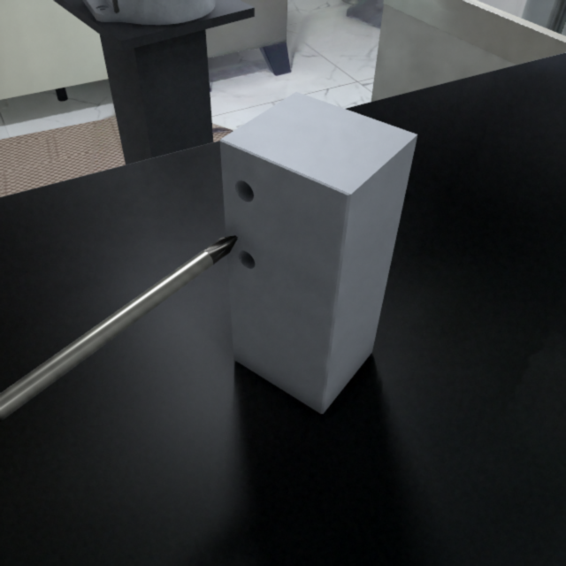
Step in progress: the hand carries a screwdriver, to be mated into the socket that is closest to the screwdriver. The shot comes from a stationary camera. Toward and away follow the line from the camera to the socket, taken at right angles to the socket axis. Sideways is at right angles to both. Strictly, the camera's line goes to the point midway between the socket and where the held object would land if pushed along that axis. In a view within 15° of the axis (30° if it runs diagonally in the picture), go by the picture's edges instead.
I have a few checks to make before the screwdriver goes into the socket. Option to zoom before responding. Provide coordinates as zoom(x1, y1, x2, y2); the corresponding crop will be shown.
zoom(170, 160, 290, 280)
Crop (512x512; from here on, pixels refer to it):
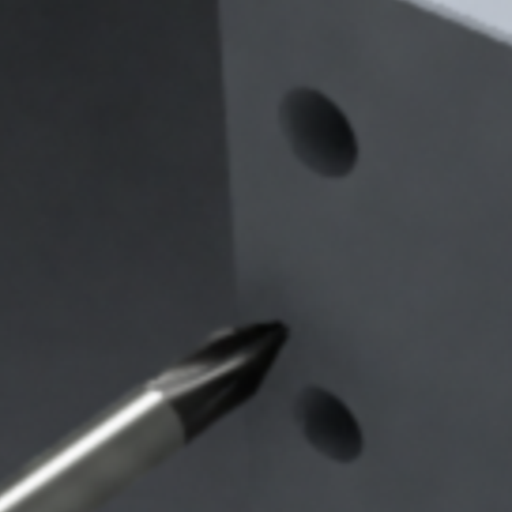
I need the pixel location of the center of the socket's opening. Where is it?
[326, 423]
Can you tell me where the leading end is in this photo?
[283, 329]
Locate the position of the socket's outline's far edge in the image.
[306, 439]
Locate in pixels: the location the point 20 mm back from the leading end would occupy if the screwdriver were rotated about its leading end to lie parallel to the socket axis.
[97, 477]
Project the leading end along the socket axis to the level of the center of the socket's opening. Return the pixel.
[292, 321]
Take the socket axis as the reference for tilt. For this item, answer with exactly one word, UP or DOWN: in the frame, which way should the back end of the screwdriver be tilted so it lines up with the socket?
DOWN
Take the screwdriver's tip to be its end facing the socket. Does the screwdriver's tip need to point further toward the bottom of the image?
No
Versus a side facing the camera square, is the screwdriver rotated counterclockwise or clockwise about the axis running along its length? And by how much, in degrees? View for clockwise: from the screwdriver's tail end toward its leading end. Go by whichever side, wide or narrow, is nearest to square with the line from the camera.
counterclockwise, 34.8°
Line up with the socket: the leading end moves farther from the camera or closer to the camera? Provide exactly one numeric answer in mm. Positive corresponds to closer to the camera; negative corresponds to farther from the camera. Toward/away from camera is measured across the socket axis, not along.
-5.0
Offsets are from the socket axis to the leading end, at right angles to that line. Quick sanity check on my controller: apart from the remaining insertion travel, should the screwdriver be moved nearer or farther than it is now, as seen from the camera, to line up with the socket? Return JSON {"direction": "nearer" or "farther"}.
{"direction": "farther"}
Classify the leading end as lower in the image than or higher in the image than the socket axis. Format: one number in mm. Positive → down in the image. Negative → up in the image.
-7.5
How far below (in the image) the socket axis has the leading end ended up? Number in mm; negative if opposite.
-7.5
